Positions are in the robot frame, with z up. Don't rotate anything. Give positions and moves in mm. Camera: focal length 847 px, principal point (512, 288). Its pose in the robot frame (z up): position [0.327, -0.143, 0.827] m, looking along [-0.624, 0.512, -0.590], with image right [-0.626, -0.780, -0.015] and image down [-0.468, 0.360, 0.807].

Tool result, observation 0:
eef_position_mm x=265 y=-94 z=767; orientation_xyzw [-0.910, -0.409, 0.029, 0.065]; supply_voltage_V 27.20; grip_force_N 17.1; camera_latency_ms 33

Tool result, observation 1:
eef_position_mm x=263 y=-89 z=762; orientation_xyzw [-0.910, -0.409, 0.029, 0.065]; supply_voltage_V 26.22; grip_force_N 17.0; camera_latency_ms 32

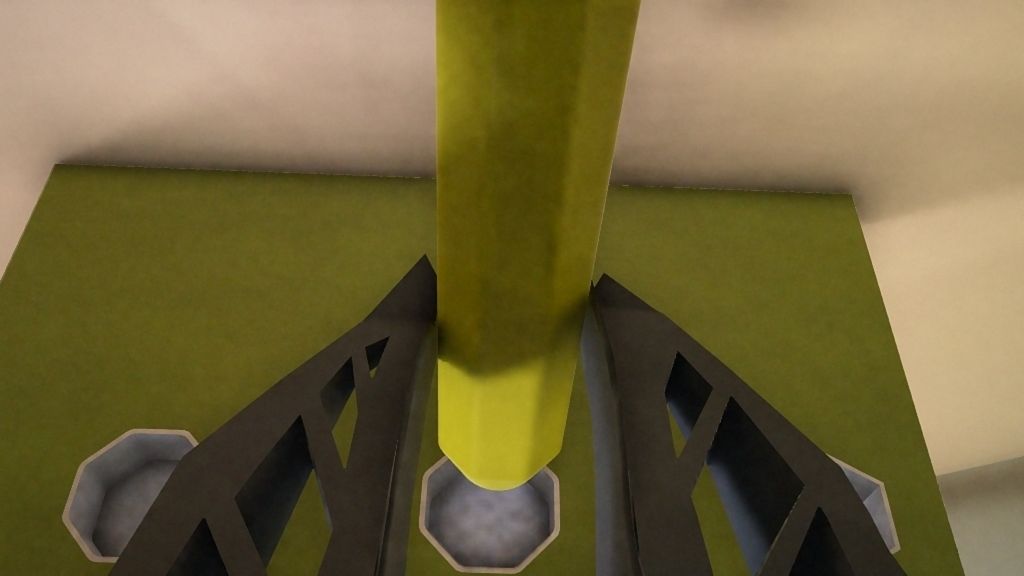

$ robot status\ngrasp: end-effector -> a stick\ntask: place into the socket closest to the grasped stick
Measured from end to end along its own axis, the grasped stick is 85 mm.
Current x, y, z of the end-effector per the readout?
x=263 y=-89 z=762
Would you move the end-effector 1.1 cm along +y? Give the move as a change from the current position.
x=0 y=11 z=0
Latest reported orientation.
[-0.910, -0.409, 0.029, 0.065]
